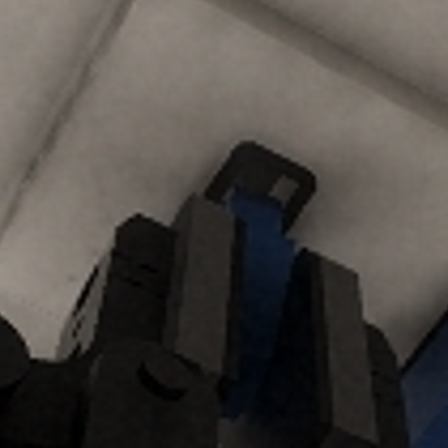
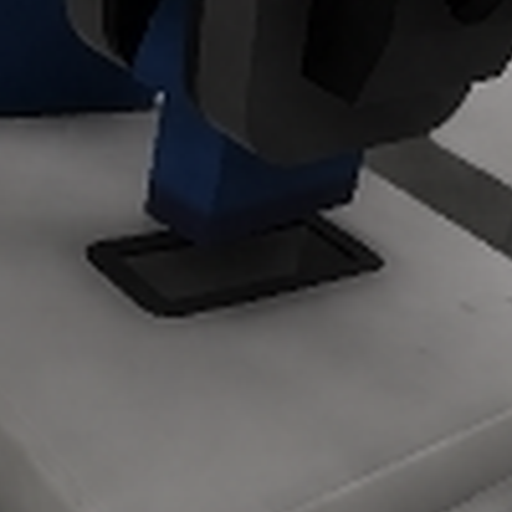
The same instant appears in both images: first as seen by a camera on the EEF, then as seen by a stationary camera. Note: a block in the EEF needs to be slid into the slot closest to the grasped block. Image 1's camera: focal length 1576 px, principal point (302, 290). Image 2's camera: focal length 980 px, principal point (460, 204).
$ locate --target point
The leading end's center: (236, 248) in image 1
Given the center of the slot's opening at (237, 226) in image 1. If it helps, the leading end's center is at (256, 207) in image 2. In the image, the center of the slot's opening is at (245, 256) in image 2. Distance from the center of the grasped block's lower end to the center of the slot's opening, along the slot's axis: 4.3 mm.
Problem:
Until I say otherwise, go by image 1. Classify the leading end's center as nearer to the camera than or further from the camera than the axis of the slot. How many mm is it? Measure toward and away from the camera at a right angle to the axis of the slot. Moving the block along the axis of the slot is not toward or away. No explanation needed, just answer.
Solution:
Further, 0.4 mm

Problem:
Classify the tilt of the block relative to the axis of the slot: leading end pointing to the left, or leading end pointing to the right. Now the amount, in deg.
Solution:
Left, 1 deg

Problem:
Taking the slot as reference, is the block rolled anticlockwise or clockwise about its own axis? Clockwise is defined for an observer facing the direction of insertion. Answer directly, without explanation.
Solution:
Anticlockwise

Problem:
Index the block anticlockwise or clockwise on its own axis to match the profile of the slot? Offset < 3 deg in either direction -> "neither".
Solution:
Clockwise
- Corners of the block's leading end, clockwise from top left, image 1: (234, 183), (283, 199), (237, 309), (190, 294)
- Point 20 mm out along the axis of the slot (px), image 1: (223, 319)
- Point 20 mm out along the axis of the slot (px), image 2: (296, 22)
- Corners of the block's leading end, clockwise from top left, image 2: (142, 212), (297, 174), (352, 202), (204, 248)
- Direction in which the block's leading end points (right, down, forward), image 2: [-0.26, 0.90, 0.36]
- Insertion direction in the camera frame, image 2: [-0.27, 0.89, 0.37]
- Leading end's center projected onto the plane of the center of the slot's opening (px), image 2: (245, 253)
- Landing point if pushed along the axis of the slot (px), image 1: (238, 229)
